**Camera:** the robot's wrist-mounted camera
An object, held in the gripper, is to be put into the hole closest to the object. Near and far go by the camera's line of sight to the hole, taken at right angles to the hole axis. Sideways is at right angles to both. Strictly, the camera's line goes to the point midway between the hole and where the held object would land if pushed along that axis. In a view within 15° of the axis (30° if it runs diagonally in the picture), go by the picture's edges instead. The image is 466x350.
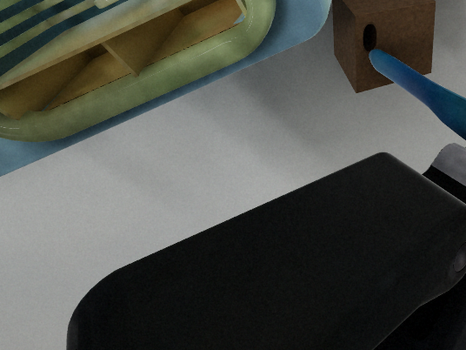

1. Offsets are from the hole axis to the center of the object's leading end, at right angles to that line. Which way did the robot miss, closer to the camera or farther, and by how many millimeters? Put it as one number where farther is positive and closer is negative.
+4 mm

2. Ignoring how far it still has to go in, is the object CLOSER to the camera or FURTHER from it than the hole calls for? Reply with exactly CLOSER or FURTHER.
FURTHER

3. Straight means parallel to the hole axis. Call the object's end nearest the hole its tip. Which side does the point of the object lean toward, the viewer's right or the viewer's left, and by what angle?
The viewer's left, 13°

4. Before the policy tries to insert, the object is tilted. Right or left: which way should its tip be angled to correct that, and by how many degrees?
Right, 13 degrees

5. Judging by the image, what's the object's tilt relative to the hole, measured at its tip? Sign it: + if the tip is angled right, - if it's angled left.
-13°

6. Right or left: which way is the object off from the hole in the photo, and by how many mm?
Left, 5 mm

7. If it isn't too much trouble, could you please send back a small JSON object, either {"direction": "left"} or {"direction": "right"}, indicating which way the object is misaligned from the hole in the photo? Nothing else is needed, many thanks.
{"direction": "left"}
